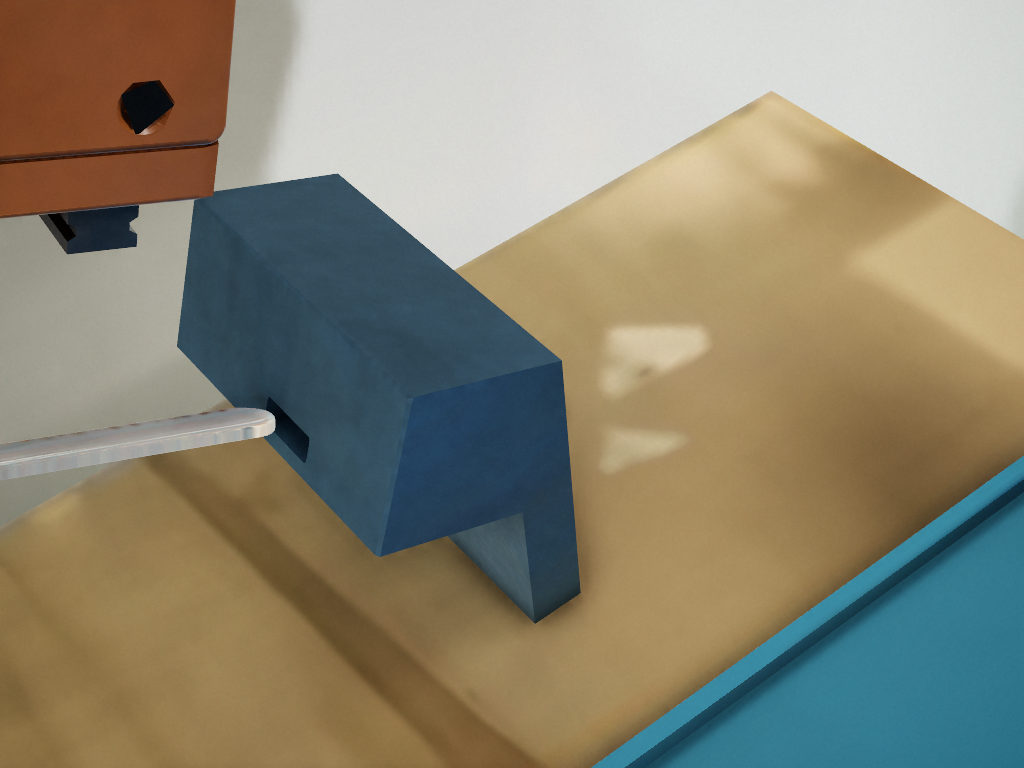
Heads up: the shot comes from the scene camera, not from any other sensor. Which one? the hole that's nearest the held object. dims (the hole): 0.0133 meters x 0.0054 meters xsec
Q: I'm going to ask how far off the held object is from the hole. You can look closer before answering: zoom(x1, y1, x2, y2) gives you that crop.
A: zoom(60, 290, 320, 550)
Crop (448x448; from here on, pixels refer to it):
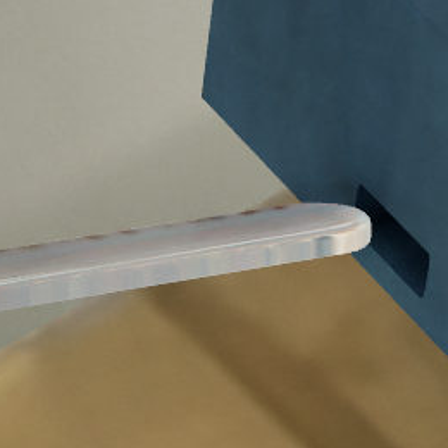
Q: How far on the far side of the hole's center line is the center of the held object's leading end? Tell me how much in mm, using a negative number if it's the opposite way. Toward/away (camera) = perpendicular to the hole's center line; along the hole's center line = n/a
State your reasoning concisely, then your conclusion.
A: Leading end at (367,222), hole at (390,240)
Gap along the axis ≈ 0.3 mm
Pushed straight in, it lands at (370,221)
Its miss has a component of 14.7 px further from the camera
Scale that way ≈ 5.08 px/mm
Offset = 14.7 / 5.08 = 2.9 mm
Answer: 2.9
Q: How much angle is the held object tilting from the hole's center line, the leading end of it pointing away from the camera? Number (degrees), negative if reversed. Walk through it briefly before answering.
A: Leading end at (367,222)
30 mm back along its center line: (71,269)
If it were straight, that would be at (88,289)
The difference has a component of 14.0 px further from the camera
At about 4.5 px/mm, that's 14.0 / 4.5 = 3.1 mm
Its rear end leans asin(3.1 / 30) = 6° that way, so its leading end points nearer to the camera
Answer: -6
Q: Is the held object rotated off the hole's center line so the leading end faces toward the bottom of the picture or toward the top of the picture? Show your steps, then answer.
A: Leading end at (367,222)
30 mm back along its center line: (71,269)
If it were straight, that would be at (88,289)
The difference has a component of 24.1 px toward the top of the picture
At about 10.81 px/mm, that's 24.1 / 10.81 = 2.2 mm
Its rear end leans asin(2.2 / 30) = 4° that way, so its leading end points toward the bottom of the picture
Answer: down
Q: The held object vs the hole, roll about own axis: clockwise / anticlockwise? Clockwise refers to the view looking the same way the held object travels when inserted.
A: anticlockwise
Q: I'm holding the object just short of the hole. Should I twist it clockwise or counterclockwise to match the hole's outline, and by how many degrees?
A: Clockwise, 14 degrees.
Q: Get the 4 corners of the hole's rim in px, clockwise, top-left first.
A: (358,181), (430,255), (423,301), (351,226)
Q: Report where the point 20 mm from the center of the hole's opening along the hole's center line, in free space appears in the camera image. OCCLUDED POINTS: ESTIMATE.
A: (208,286)
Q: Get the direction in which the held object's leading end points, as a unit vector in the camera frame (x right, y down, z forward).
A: [0.84, -0.14, 0.52]
